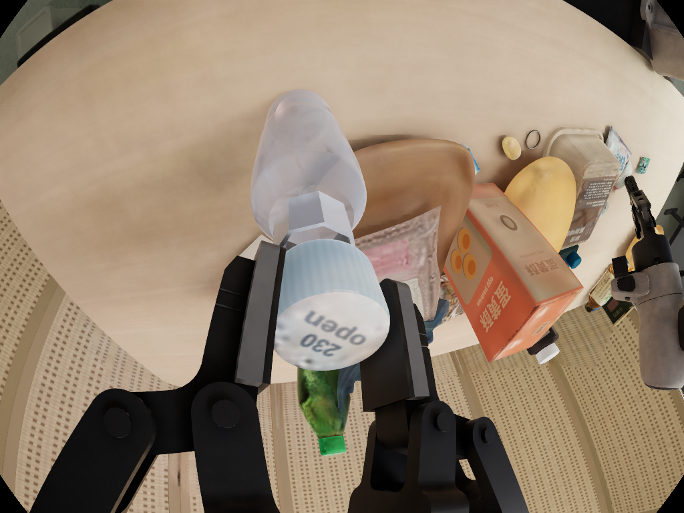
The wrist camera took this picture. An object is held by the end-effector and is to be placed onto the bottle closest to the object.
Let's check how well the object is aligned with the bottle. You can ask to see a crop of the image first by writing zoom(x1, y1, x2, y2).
zoom(230, 180, 410, 360)
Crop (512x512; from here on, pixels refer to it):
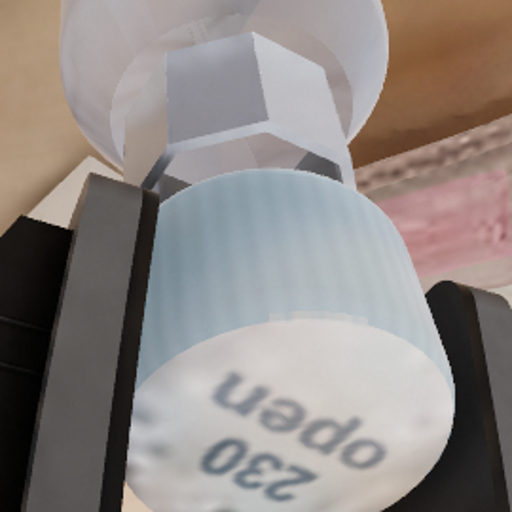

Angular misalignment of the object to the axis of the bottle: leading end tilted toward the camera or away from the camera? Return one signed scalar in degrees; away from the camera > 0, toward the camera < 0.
11

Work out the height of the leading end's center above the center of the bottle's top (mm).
8.9

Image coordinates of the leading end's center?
(260, 295)

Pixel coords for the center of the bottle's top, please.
(246, 218)

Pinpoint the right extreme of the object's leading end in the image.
(408, 272)

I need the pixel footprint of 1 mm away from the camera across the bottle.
6.2

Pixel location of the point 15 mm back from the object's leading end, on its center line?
(277, 391)

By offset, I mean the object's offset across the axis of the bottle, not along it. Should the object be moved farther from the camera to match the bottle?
No

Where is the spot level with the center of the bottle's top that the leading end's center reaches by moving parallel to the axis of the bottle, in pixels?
(252, 239)
